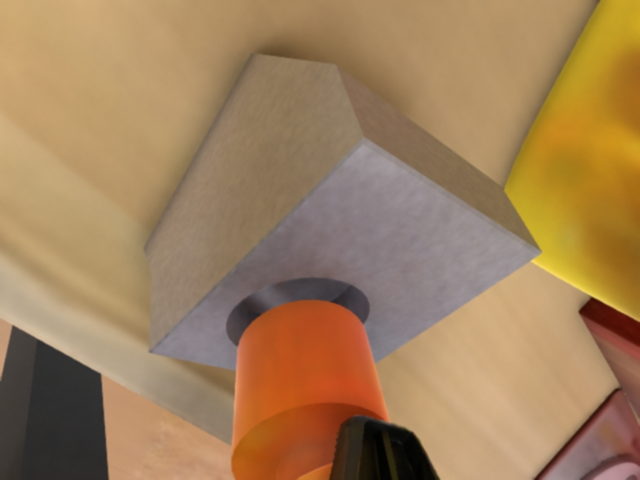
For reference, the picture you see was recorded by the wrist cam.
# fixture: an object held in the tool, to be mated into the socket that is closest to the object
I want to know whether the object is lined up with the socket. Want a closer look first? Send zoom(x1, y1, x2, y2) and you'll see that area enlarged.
zoom(150, 130, 500, 480)
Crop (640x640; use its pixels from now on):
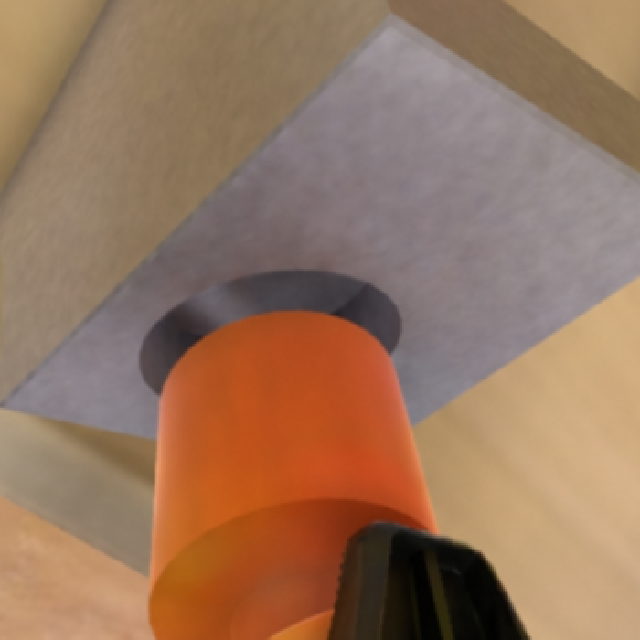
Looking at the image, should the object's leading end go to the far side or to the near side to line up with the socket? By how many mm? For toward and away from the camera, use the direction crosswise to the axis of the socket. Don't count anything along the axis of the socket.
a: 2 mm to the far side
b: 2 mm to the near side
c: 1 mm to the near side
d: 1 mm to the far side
b
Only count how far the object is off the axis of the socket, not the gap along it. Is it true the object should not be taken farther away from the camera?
Yes
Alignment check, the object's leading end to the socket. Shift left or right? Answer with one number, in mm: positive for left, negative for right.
0
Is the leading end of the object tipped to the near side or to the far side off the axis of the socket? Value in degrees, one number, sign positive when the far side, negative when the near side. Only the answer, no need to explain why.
15.5
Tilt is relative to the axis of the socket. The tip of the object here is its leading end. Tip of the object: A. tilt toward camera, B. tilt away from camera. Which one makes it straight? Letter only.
A
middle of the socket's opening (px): (273, 350)
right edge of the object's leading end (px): (397, 380)
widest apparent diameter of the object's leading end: 239 px
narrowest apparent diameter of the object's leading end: 169 px
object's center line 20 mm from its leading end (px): (300, 523)
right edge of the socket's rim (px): (402, 325)
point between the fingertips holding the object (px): (284, 636)
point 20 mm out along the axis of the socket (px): (297, 483)
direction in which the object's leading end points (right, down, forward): [-0.15, -0.54, 0.83]
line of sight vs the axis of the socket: 58.5°
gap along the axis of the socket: 7 mm
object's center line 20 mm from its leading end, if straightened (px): (306, 545)
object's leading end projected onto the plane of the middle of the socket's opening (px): (272, 358)
